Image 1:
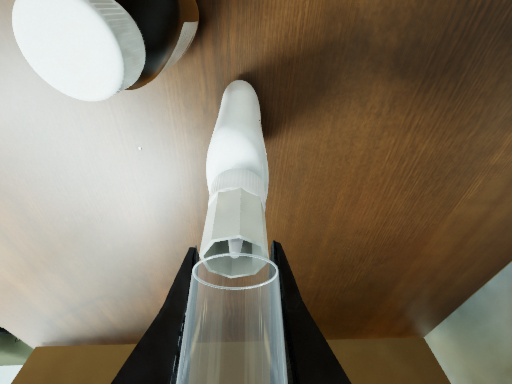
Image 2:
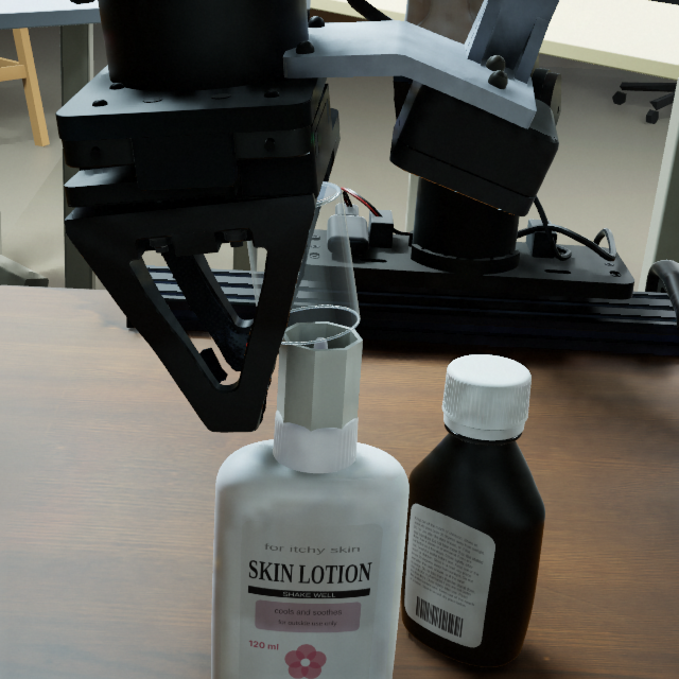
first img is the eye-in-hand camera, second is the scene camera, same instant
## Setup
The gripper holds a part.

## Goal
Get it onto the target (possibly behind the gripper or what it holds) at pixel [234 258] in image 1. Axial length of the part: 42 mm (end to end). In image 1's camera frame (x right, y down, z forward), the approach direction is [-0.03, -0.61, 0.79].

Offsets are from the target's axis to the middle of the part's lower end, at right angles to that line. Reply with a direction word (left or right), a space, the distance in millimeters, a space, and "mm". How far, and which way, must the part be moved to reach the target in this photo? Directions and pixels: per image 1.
left 0.6 mm
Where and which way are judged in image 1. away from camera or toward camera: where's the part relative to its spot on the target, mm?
away from camera, 3.6 mm
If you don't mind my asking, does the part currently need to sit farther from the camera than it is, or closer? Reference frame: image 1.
closer
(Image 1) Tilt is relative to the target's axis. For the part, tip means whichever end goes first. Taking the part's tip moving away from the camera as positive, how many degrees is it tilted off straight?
-10°
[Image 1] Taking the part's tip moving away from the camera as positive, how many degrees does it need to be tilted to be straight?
10°
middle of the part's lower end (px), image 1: (235, 272)
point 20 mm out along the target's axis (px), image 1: (232, 314)
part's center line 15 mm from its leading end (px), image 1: (234, 318)
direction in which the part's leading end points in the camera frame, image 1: [-0.03, -0.75, 0.66]
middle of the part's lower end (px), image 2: (310, 325)
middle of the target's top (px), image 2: (321, 335)
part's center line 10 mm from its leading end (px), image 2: (305, 295)
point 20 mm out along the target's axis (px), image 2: (325, 274)
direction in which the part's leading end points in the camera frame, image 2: [0.12, 0.92, 0.37]
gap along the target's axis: 3.5 mm
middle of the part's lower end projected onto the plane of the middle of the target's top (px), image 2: (309, 335)
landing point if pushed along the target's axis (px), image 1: (236, 264)
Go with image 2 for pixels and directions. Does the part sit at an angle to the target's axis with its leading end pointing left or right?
right
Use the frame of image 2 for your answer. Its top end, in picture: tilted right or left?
left
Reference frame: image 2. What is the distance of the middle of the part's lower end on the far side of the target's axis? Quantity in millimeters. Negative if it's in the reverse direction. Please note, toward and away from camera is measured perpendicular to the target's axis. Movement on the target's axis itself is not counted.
-0.5
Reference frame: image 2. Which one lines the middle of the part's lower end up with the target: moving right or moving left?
right
